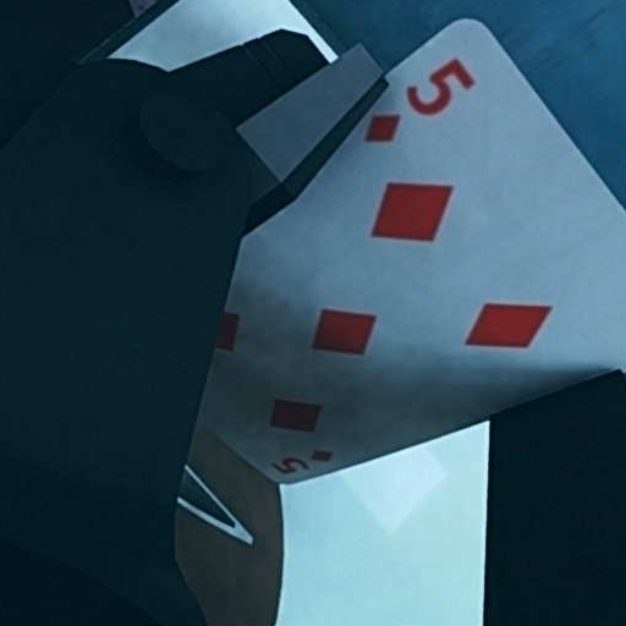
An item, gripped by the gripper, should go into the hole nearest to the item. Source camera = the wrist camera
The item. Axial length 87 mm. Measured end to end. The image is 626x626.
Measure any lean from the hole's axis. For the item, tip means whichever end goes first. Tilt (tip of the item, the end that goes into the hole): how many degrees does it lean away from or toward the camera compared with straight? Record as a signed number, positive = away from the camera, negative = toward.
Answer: 17.4°
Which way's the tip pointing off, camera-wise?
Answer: Away from the camera.
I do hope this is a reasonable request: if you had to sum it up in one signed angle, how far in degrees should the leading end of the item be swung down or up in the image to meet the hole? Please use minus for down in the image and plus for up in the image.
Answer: -5.2°
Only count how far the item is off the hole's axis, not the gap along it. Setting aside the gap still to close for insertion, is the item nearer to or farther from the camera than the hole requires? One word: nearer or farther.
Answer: farther
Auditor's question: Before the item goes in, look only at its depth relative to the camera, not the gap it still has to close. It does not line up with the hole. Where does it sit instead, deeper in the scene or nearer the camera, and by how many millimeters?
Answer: Deeper in the scene, 7.7 mm
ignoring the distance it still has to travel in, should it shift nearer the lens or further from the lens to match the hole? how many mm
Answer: nearer the lens, 7.7 mm
